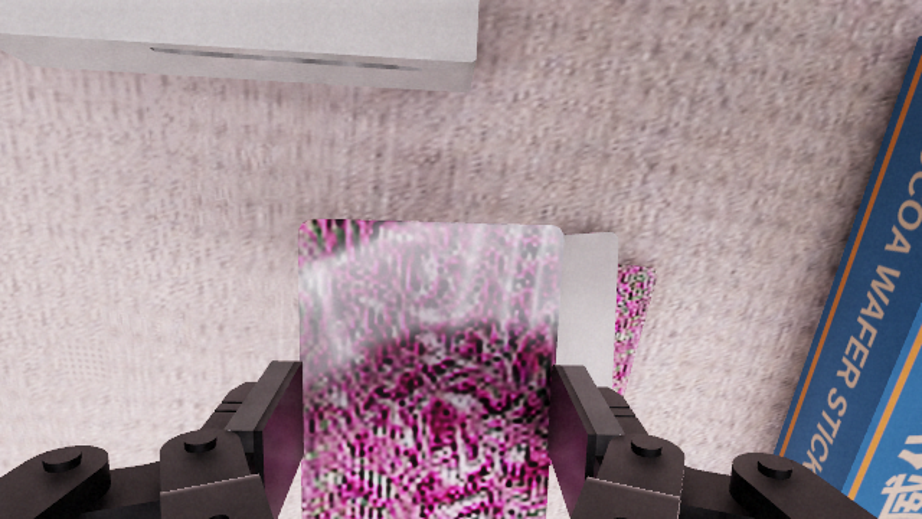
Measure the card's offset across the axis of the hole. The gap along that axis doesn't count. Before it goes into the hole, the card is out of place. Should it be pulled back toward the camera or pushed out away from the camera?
Pushed out

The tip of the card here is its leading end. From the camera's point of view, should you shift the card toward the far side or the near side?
The far side

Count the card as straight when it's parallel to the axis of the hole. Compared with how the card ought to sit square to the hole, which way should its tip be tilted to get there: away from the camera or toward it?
Away from the camera

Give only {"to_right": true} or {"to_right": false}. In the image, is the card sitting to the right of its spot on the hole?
{"to_right": true}

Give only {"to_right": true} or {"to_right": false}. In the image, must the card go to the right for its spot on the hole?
{"to_right": false}

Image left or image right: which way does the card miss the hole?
Image right

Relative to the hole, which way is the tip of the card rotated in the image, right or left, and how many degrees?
Left, 3.1 degrees
